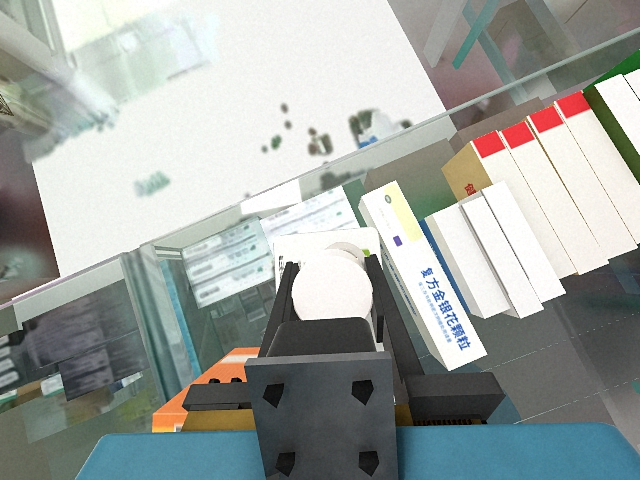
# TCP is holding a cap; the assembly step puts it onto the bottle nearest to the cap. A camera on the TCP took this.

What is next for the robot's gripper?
Swing the cap's back end 11.2° up in the image, pivoting on its leading end. Move the cap 6.4 mm right and 8.9 mm up in the image. Then guide it straight on.
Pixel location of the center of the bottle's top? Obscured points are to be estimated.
(342, 266)
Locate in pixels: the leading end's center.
(333, 281)
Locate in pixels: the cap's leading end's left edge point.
(300, 281)
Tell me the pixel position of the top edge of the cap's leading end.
(332, 248)
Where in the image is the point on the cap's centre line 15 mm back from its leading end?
(332, 289)
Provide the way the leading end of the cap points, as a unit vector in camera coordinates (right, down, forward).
[0.08, -0.09, 0.99]
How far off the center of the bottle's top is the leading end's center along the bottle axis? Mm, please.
Hard to tell when looking along the axis: probably 11 to 29 mm. A side view would settle it.
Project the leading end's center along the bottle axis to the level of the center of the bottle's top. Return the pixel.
(333, 279)
